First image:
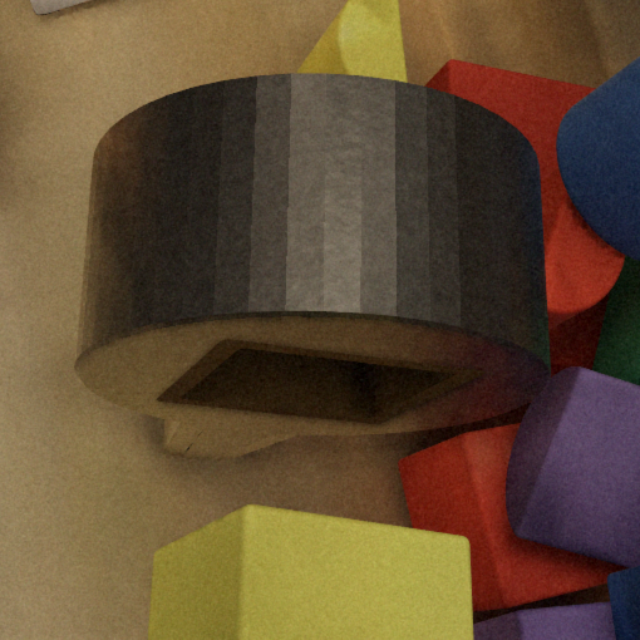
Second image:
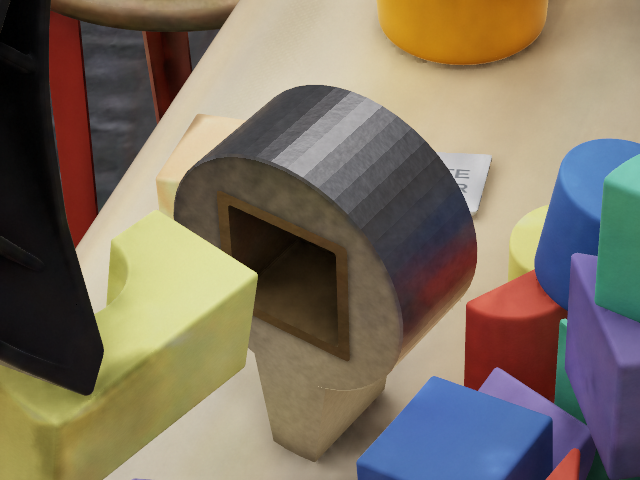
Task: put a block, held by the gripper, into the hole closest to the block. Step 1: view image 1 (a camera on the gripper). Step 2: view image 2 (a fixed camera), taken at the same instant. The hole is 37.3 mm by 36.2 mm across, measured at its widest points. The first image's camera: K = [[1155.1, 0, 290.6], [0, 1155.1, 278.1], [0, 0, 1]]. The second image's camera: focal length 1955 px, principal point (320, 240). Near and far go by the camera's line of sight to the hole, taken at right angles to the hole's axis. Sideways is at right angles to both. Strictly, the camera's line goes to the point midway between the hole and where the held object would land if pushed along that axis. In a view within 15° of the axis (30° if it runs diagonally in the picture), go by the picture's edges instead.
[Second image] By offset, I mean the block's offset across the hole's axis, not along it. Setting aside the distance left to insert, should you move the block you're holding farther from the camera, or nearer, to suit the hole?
Farther
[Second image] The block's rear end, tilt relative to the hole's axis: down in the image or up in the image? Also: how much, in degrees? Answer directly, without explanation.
5 deg up
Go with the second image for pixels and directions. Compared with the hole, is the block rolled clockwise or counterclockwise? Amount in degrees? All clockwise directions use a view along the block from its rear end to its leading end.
7 deg clockwise
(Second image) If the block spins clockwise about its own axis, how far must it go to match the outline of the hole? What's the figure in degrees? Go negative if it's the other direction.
-7
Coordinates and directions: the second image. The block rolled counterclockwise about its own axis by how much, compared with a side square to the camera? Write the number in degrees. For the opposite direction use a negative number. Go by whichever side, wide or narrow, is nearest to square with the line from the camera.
32
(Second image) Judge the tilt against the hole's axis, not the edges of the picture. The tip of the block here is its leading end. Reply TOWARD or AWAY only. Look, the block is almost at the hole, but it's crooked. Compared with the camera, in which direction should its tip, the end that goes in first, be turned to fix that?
TOWARD
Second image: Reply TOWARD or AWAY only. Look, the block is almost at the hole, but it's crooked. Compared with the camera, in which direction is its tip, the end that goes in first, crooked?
AWAY
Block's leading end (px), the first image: (306, 541)
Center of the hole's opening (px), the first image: (311, 387)
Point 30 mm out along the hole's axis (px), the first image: (308, 565)
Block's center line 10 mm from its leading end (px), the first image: (305, 609)
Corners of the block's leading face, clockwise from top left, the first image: (151, 549), (246, 499), (472, 534), (352, 574)
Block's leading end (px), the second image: (202, 287)
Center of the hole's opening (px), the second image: (283, 276)
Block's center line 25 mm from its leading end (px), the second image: (140, 332)
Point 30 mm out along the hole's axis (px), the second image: (218, 338)
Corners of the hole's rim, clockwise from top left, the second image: (227, 204), (335, 253), (338, 348), (234, 298)
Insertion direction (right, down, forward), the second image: [0.58, -0.55, 0.60]
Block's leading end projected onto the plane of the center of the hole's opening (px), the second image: (264, 230)
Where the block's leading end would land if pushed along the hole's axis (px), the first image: (309, 362)
